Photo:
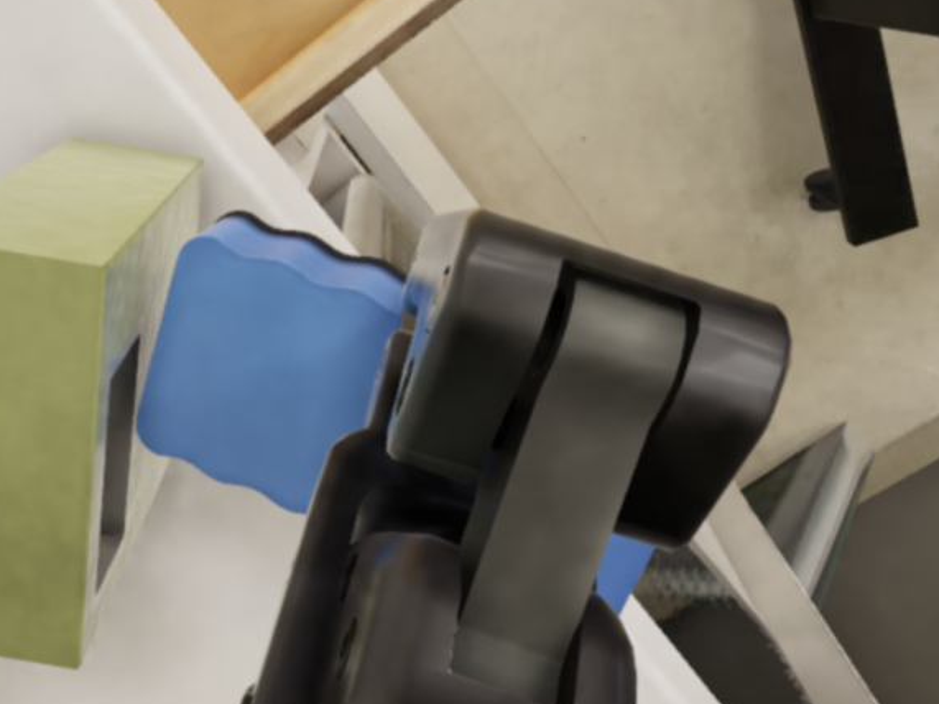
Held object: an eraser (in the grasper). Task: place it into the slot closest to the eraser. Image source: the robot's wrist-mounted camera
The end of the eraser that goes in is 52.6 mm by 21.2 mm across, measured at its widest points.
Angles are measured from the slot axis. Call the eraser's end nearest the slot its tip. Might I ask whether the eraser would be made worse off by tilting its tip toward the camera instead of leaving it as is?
No

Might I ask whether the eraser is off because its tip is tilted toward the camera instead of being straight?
No

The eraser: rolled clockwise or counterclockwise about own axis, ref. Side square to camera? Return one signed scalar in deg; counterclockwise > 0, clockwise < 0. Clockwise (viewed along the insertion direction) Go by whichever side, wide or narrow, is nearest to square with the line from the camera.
27

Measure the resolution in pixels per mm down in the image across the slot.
4.8

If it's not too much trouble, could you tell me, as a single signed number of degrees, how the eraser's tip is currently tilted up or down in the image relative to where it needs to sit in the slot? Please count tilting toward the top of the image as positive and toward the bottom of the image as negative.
+12°

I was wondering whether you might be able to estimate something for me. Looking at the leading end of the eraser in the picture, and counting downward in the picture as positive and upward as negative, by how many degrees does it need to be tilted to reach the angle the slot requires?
+12°

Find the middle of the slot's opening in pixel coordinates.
[117, 465]

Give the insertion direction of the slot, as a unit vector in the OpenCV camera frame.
[-0.99, -0.16, 0.02]

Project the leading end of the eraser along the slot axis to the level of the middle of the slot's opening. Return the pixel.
[145, 317]

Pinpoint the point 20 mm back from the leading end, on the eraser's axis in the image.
[258, 355]

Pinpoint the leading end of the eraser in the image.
[173, 322]

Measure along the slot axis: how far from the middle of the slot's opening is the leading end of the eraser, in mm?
6 mm
